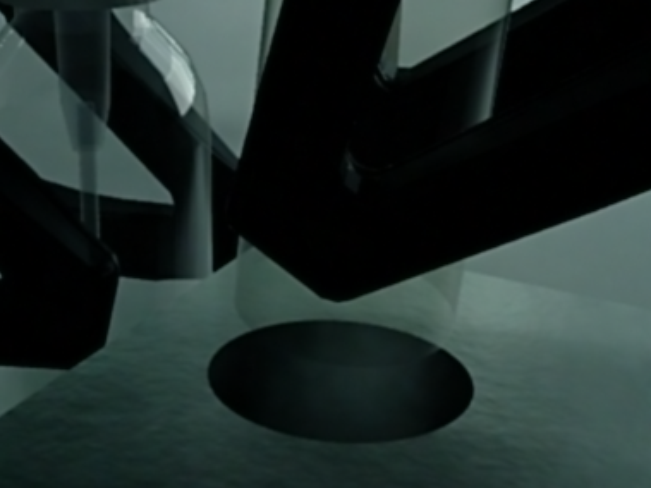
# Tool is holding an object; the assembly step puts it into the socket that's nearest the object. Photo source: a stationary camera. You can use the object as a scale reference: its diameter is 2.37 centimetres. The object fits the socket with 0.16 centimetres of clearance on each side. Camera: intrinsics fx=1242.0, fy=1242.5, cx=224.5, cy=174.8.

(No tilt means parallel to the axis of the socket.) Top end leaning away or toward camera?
toward
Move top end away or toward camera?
away
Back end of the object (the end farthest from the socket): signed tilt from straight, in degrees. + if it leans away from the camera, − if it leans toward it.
-6.7°
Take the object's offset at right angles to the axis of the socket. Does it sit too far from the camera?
Yes.
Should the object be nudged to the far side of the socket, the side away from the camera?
No
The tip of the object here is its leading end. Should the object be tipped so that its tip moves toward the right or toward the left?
Its tip should move toward the right.
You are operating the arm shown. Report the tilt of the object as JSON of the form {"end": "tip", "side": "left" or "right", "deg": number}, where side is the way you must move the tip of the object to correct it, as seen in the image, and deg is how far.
{"end": "tip", "side": "right", "deg": 4.4}
